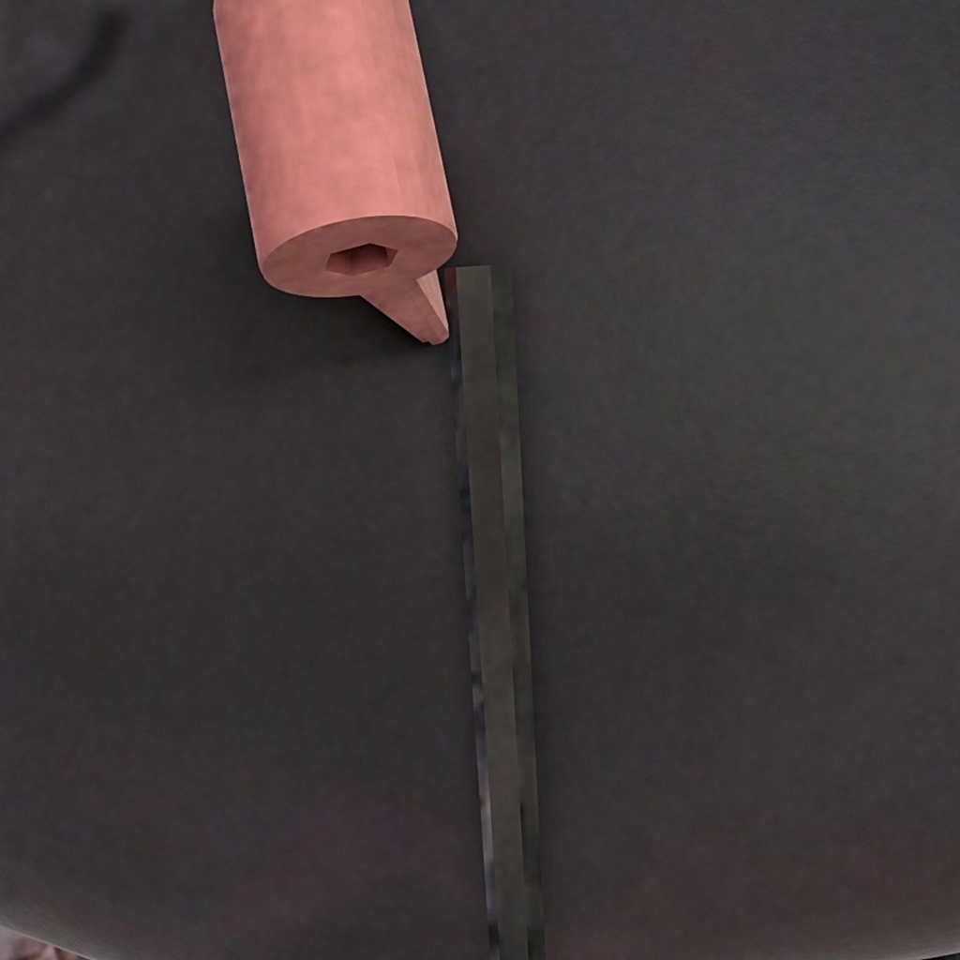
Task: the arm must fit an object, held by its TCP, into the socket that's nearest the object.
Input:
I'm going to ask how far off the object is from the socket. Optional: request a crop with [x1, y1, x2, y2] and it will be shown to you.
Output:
[160, 90, 700, 630]
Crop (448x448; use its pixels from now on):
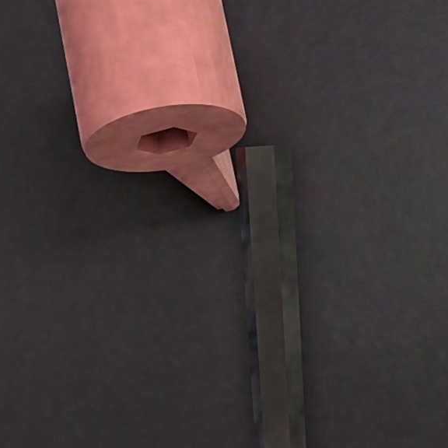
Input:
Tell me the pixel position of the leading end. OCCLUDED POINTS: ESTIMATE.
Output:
x=263, y=146
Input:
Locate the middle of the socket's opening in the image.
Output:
x=166, y=141
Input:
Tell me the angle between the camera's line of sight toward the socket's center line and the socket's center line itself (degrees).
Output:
68 degrees
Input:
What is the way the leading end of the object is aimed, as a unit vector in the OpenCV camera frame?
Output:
[-0.06, -0.97, -0.23]
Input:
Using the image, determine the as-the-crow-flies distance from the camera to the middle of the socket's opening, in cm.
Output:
7.6 cm
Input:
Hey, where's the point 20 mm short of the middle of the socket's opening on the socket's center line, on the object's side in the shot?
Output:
x=204, y=332
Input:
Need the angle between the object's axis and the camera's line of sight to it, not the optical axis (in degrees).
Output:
89 degrees
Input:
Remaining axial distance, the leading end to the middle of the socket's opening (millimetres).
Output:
3.2 mm
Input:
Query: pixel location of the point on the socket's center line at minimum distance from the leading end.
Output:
x=172, y=171
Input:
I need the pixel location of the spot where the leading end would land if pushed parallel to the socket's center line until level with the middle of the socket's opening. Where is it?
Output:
x=256, y=115
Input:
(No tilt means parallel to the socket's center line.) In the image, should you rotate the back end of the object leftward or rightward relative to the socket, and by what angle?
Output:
Rightward, 8°
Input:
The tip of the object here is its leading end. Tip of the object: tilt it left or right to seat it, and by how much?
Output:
Left by 8°
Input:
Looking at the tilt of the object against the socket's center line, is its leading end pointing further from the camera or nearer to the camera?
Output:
nearer
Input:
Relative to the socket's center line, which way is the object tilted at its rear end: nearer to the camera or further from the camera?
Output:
further
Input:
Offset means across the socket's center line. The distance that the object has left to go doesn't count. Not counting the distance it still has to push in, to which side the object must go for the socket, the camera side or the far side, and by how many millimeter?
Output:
To the far side, 2.0 mm.
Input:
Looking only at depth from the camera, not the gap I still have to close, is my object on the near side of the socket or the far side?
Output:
It's on the near side.
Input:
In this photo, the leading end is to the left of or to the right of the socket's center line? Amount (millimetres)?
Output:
right, 9.4 mm
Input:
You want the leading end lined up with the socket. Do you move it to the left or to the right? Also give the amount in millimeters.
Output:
left, 9.4 mm
